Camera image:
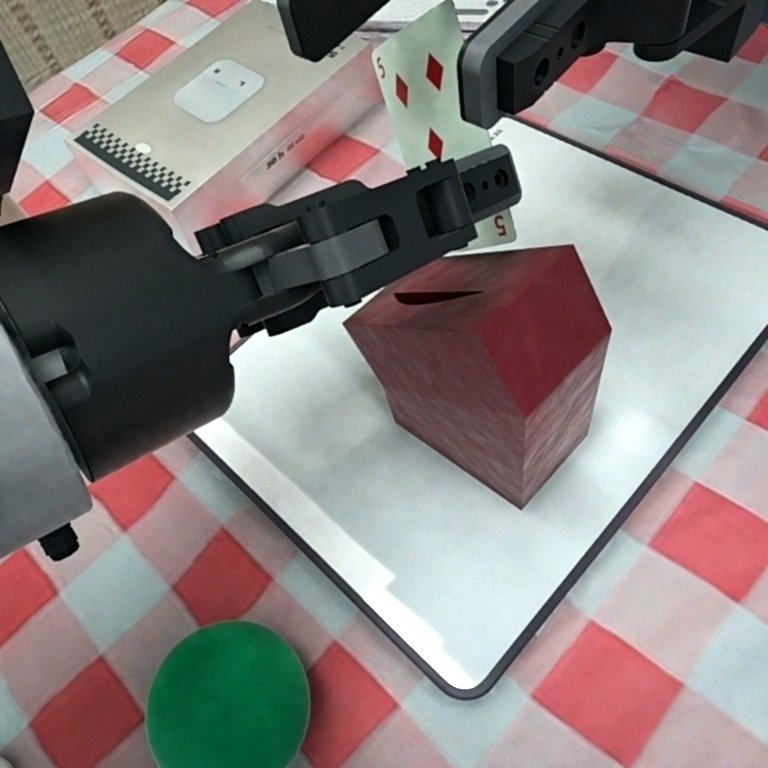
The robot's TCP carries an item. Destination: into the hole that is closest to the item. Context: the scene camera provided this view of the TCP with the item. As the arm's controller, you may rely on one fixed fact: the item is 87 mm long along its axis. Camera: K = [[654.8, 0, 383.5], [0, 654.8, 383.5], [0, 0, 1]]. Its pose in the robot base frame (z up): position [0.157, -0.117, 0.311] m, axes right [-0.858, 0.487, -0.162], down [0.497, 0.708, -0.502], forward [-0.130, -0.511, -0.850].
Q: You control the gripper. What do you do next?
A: Swing the item's tail end 12° to the left and 10° nearer to the camera, pivoting on its leading end. Shift the item 24.2 mm to the left and 15.4 mm nearer to the camera. Then slide it straight in.
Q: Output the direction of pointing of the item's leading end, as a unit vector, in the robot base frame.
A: [0.14, 0.66, -0.74]
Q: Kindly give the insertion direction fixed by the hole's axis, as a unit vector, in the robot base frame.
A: [-0.10, 0.58, -0.81]
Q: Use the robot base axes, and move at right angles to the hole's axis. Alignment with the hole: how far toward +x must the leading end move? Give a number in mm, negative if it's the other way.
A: 27.4
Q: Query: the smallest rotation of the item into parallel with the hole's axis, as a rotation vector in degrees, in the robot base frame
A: [-6, 11, 9]
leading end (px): (469,249)
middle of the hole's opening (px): (427,298)
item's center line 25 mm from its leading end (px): (451,190)
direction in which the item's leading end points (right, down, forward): [0.32, 0.91, 0.27]
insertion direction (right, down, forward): [0.50, 0.77, 0.40]
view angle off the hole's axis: 71°
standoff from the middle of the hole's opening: 3.9 mm
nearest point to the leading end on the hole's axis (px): (422,290)
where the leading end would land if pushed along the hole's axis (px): (473,257)
